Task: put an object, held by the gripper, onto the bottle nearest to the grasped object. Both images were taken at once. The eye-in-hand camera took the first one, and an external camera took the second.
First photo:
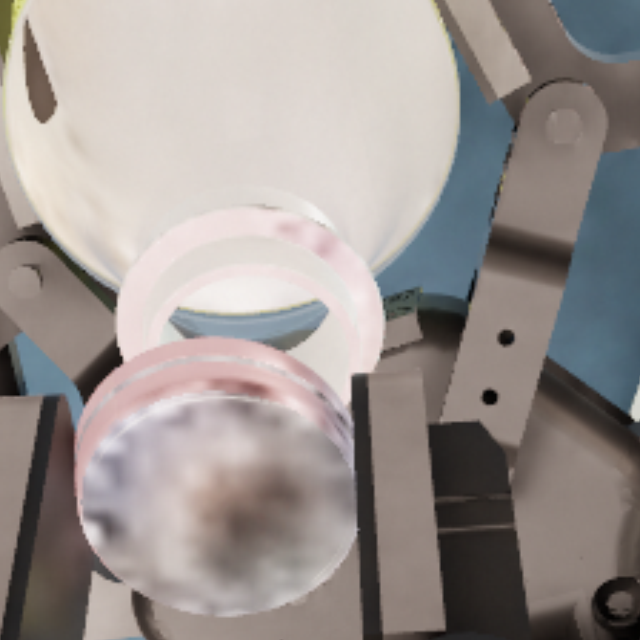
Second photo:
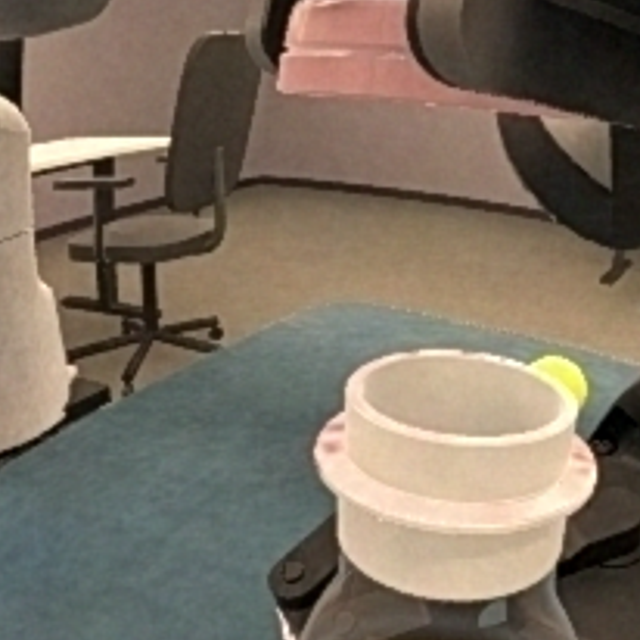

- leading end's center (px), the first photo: (217, 458)
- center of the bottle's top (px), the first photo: (252, 361)
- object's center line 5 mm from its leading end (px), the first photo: (215, 488)
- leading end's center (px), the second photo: (442, 99)
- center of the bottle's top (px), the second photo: (462, 389)
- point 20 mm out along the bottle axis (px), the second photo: (483, 202)
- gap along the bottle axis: 29.8 mm
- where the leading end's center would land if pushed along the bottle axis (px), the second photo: (413, 409)
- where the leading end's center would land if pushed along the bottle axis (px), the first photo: (225, 306)

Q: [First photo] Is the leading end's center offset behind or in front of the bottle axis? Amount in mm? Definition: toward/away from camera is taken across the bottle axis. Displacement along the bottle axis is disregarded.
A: 7.0 mm in front

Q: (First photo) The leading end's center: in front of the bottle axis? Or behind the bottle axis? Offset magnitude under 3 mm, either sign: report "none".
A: in front
